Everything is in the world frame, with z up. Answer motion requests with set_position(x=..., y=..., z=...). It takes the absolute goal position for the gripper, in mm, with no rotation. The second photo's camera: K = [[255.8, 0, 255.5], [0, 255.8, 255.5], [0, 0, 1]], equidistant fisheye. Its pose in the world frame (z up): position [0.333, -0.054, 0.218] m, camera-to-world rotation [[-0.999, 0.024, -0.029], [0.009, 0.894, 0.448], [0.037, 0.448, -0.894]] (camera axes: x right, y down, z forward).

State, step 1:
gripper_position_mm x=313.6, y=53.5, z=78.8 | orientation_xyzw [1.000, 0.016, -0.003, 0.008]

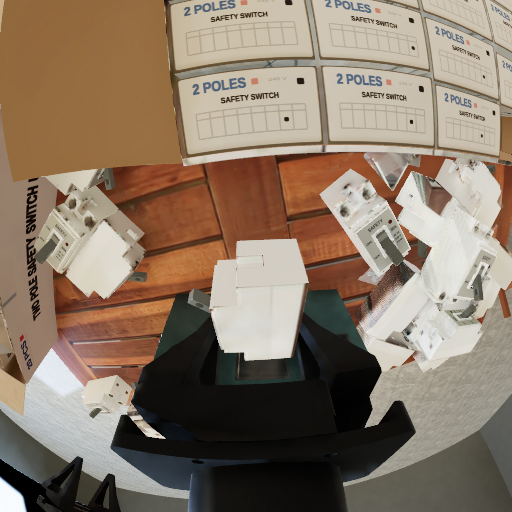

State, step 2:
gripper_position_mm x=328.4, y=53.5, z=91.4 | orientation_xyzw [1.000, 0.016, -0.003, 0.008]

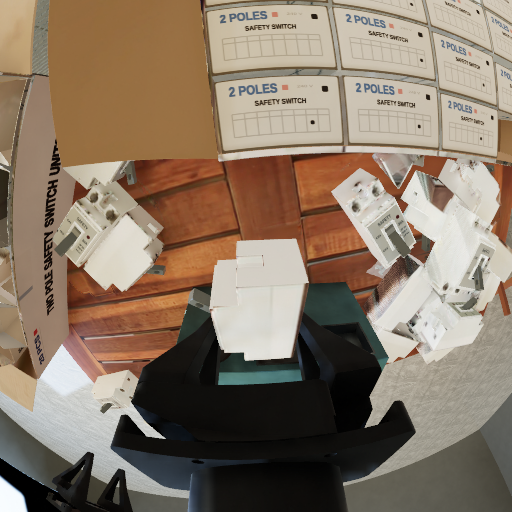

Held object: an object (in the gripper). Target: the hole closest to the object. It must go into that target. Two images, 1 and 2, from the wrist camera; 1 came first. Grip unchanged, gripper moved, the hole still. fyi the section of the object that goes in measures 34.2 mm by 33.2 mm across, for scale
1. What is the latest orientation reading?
[1.000, 0.016, -0.003, 0.008]
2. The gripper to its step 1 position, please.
set_position(x=313.6, y=53.5, z=78.8)
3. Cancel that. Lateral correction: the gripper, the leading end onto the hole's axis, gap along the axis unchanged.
set_position(x=318.5, y=53.5, z=89.8)
